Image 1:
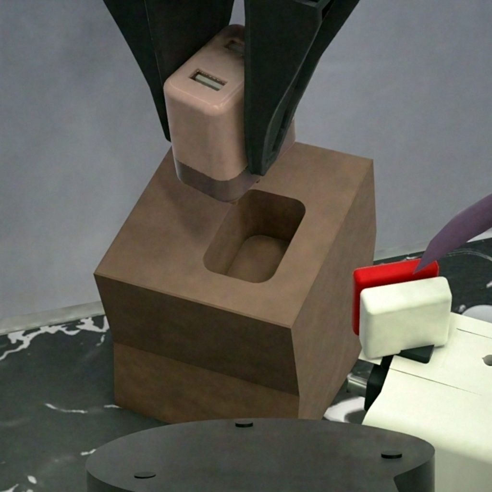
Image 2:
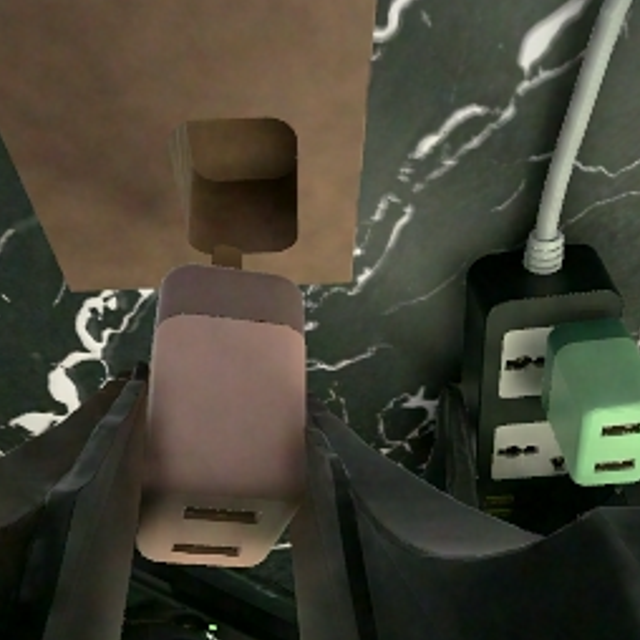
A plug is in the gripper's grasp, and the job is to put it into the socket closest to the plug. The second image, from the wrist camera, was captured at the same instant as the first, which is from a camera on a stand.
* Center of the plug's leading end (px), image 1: (241, 191)
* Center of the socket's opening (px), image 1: (254, 234)
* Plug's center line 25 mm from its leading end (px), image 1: (235, 141)
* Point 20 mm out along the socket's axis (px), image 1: (249, 198)
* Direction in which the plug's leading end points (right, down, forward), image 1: [0.09, 0.65, 0.75]
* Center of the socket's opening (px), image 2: (237, 193)
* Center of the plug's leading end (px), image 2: (222, 267)
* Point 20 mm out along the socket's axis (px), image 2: (236, 259)
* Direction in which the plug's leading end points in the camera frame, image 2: [0.00, -0.86, 0.52]
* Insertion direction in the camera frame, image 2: [0.01, -0.86, 0.50]
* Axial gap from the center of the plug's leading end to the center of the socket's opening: 23 mm
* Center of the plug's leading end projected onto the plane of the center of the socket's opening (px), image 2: (225, 192)
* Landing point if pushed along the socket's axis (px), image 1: (248, 232)
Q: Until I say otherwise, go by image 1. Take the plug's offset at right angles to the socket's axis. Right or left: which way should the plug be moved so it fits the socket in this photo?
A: right
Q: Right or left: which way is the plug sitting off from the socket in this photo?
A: left
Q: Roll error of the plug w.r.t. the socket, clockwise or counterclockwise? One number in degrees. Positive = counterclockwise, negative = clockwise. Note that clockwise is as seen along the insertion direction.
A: -15
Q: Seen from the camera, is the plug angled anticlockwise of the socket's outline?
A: No
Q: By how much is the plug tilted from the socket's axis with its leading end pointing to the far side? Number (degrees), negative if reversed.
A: -1
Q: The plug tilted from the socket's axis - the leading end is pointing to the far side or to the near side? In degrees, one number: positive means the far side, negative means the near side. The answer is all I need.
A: -1
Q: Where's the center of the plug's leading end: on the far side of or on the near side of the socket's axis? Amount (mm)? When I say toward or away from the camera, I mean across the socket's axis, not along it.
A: Far side, 2 mm
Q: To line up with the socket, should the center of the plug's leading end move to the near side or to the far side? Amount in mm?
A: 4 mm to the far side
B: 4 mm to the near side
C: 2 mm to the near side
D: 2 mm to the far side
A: C
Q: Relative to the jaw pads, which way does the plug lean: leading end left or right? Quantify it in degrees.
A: Right, 1°
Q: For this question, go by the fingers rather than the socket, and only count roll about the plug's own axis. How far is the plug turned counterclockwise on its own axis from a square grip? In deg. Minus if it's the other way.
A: -9
